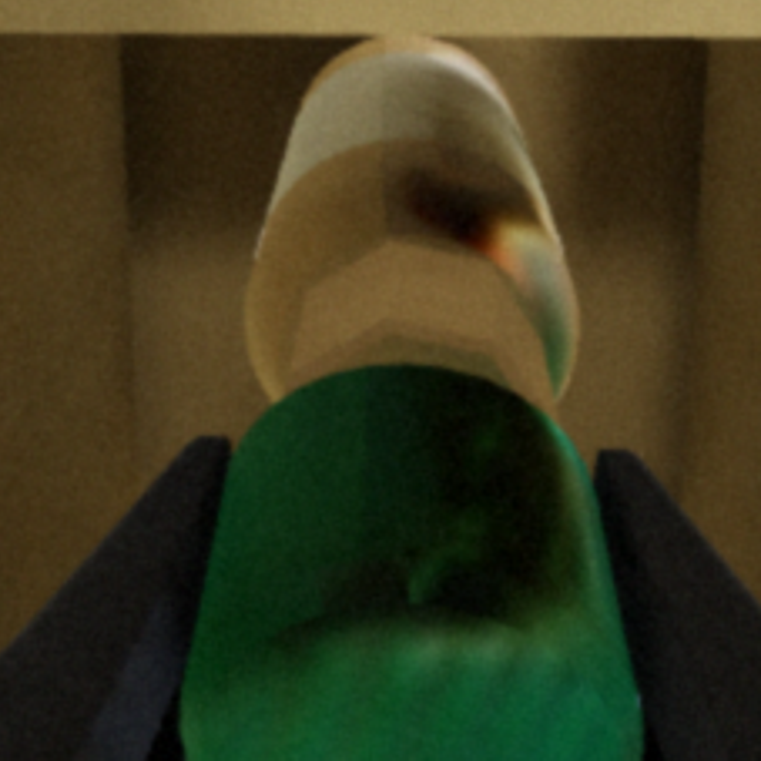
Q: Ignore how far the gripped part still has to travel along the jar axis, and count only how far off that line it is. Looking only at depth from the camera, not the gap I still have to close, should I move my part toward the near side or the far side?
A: Toward the near side.
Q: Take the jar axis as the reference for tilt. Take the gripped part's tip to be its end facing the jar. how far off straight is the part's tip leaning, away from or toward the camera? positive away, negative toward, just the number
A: -8°
